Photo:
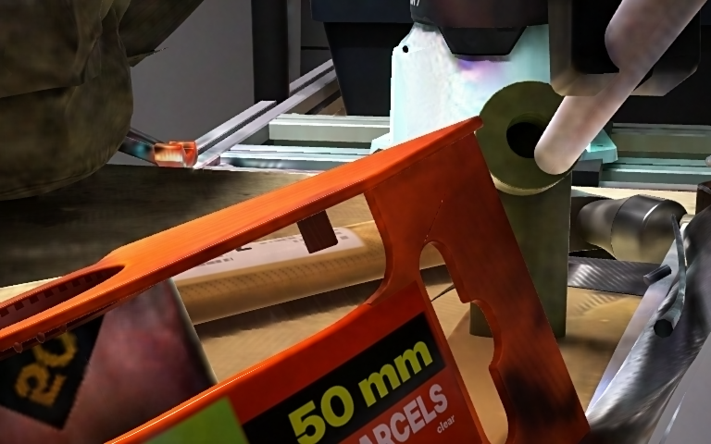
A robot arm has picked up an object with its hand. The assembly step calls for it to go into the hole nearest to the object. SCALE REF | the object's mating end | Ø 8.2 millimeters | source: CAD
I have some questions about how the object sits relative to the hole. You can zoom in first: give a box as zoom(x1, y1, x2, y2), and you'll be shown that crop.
zoom(460, 90, 620, 250)
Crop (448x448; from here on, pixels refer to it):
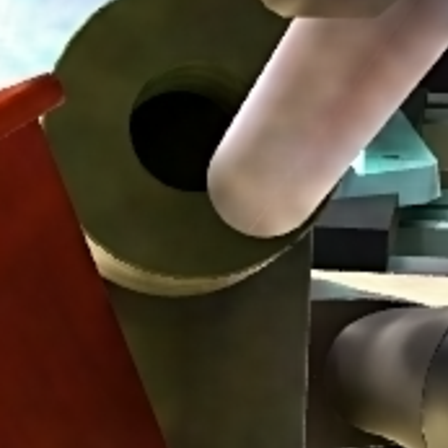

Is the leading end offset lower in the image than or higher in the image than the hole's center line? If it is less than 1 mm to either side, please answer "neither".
Lower

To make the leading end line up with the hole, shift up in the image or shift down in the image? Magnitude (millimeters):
Up, 5 mm

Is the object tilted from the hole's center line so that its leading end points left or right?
Left

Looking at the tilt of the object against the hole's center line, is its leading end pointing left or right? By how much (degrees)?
Left, 3°

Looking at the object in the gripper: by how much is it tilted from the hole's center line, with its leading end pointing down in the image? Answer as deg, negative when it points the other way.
6
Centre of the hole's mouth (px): (195,126)
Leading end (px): (263,182)
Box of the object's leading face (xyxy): [206, 127, 320, 238]
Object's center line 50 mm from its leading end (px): (376,20)
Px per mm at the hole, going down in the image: 13.3
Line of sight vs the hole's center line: 7°
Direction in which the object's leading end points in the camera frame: [0.03, 0.13, 0.99]
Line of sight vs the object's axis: 13°
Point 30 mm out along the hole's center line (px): (225,81)
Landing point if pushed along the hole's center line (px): (254,190)
